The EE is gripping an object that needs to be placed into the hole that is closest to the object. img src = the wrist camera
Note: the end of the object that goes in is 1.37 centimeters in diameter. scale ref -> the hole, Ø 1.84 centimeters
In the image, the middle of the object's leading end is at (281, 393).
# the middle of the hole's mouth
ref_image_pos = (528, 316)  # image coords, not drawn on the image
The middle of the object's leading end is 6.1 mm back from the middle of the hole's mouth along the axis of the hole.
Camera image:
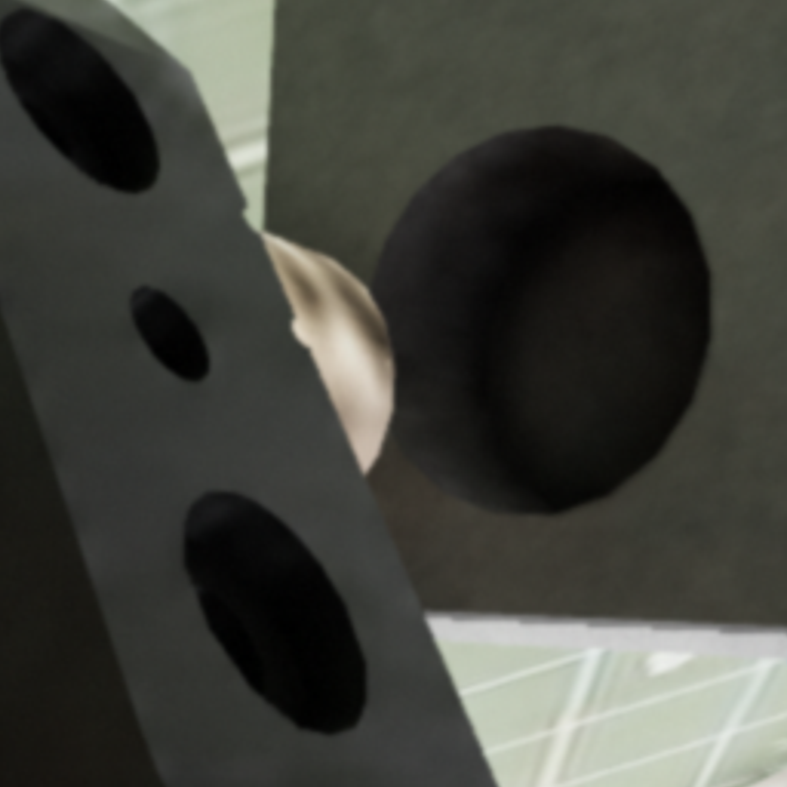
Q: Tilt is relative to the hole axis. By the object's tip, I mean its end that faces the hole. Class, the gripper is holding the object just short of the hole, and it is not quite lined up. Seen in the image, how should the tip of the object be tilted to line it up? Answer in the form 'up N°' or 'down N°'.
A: up 2°

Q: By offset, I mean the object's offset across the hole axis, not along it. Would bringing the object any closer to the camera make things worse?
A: No

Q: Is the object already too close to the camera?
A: No

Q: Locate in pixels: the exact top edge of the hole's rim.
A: (579, 127)

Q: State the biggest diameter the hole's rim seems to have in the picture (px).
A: 394

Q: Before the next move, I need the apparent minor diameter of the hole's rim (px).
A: 341

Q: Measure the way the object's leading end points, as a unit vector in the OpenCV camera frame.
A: [0.68, 0.30, 0.67]

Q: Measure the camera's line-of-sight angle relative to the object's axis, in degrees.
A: 38

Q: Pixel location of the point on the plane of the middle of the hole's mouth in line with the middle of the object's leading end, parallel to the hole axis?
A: (355, 412)
